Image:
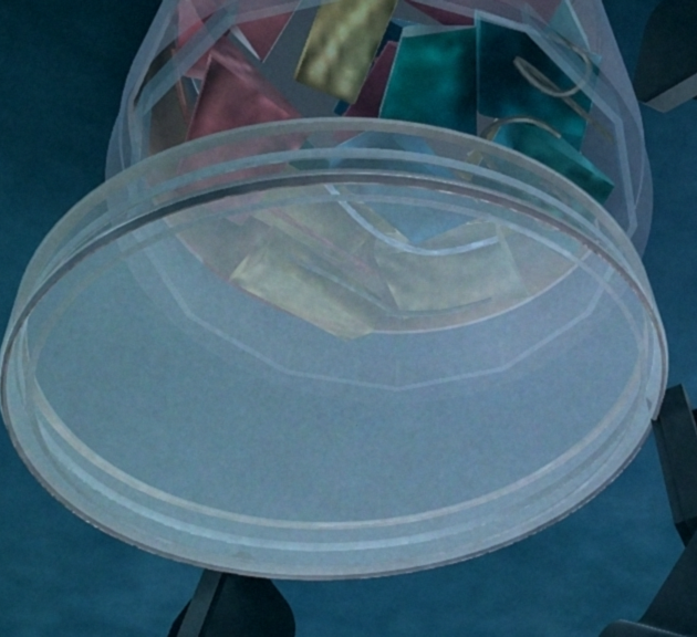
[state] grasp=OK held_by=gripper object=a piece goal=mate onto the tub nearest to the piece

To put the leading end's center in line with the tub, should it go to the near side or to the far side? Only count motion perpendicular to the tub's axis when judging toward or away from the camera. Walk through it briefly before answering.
Leading end at [355, 367], tub at [390, 226]
Gap along the axis ≈ 29.8 mm
Pushed straight on, it lands at [362, 249]
Its miss has a component of 24.4 px to the far side
Scale that way ≈ 4.17 px/mm
Offset = 24.4 / 4.17 = 5.9 mm
Answer: near side
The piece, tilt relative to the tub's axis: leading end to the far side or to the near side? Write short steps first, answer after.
Leading end at [355, 367]
10 mm back along its center line: [356, 416]
If it were straight, that would be at [352, 414]
The difference has a component of 2.0 px to the far side
At about 4.09 px/mm, that's 2.0 / 4.09 = 0.5 mm
Its back end leans asin(0.5 / 10) = 3° that way, so its leading end points to the near side
Answer: near side
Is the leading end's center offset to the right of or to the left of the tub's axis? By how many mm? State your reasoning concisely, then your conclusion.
Leading end at [355, 367], tub at [390, 226]
Gap along the axis ≈ 29.8 mm
Pushed straight on, it lands at [362, 249]
Its miss has a component of 26.5 px left
Scale that way ≈ 5.5 px/mm
Offset = 26.5 / 5.5 = 4.8 mm
Answer: 4.8 mm left
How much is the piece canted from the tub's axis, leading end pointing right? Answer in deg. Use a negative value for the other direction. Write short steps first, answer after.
Leading end at [355, 367]
10 mm back along its center line: [356, 416]
If it were straight, that would be at [352, 414]
The difference has a component of 4.5 px right
At about 6.5 px/mm, that's 4.5 / 6.5 = 0.7 mm
Its back end leans asin(0.7 / 10) = 4° that way, so its leading end points left
Answer: -4
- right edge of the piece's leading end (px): [644, 363]
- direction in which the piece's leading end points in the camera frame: [-0.15, -0.74, 0.66]
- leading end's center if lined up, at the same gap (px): [386, 343]
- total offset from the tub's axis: 7.6 mm
